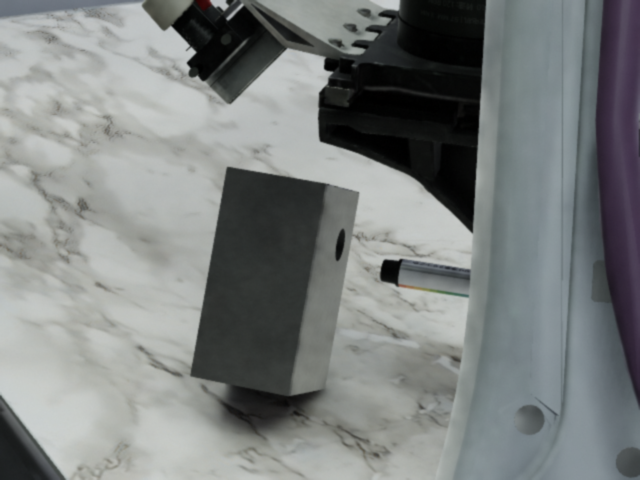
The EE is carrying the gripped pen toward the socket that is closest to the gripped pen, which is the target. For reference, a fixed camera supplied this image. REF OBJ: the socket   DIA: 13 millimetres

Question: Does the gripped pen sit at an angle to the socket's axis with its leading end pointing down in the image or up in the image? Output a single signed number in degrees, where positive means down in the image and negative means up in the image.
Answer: 1

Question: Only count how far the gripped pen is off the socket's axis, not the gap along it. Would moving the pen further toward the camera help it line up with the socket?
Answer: No

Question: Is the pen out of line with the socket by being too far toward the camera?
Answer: Yes

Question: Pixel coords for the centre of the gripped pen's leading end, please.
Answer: (382, 270)

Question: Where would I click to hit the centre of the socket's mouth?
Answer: (340, 244)

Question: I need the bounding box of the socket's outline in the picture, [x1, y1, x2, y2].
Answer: [335, 228, 344, 261]

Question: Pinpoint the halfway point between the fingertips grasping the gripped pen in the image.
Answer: (543, 308)

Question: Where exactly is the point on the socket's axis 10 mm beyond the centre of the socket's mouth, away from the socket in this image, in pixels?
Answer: (364, 249)

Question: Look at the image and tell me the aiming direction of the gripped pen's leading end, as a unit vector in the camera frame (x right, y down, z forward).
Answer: [-0.96, -0.15, 0.25]

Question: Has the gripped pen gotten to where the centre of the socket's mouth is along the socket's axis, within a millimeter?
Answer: No

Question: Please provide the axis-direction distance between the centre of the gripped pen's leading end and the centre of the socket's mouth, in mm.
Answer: 19.2 mm

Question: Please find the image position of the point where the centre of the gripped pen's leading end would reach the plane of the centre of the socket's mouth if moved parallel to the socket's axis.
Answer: (335, 261)

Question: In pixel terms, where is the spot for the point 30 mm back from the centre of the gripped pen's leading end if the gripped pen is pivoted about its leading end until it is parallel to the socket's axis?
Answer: (458, 284)
